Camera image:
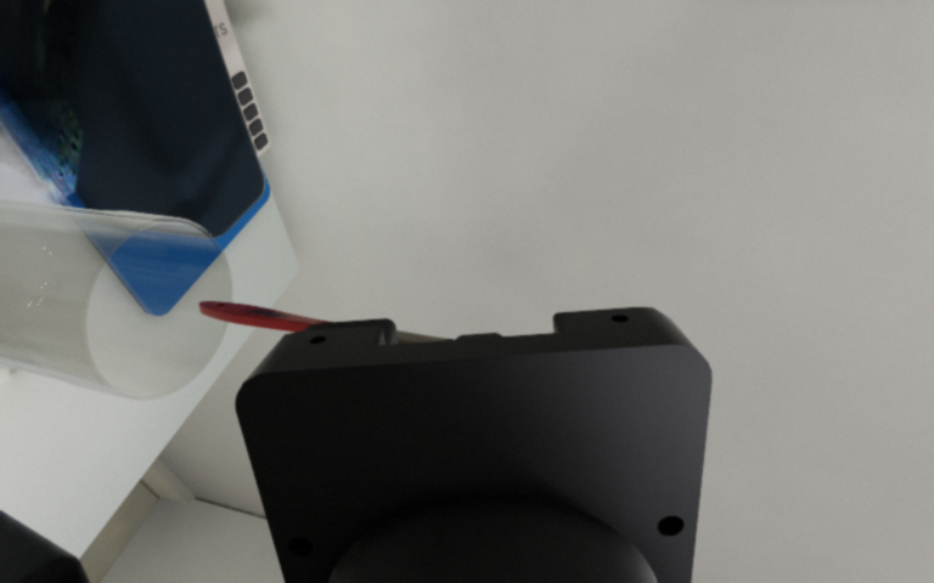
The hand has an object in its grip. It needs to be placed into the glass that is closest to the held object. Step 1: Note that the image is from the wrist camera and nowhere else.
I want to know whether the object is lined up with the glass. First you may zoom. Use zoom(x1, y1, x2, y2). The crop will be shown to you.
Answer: zoom(0, 180, 310, 490)
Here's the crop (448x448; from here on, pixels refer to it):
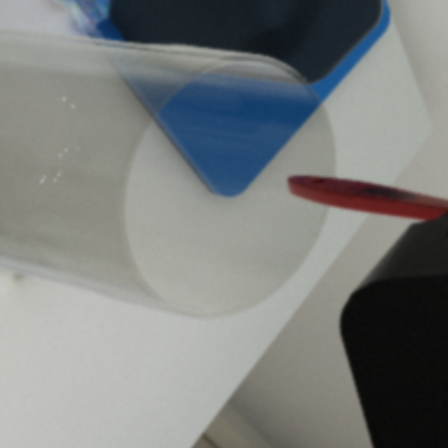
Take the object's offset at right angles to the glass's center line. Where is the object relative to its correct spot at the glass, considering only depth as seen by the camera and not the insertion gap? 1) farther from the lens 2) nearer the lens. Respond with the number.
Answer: 1
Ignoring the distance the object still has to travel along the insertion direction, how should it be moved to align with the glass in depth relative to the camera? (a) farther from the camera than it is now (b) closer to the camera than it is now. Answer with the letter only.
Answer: b
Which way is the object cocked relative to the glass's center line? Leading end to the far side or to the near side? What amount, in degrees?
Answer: far side, 14.4°
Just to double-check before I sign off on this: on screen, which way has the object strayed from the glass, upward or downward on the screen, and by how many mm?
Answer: Upward, 3.8 mm
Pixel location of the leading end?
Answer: (290, 183)
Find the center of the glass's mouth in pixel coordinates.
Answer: (246, 187)
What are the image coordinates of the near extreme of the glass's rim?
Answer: (132, 167)
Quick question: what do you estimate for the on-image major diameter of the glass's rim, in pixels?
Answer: 259 px
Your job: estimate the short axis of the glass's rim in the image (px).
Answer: 196 px
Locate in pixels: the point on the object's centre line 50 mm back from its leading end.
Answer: (398, 203)
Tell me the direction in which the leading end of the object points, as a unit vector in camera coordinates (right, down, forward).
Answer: [-0.88, -0.10, 0.46]
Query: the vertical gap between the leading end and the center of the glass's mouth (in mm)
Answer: 4.7 mm
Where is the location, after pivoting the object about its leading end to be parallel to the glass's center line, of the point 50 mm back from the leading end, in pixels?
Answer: (425, 208)
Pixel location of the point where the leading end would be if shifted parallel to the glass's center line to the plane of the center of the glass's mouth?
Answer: (278, 181)
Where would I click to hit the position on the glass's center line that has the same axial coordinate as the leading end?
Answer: (259, 189)
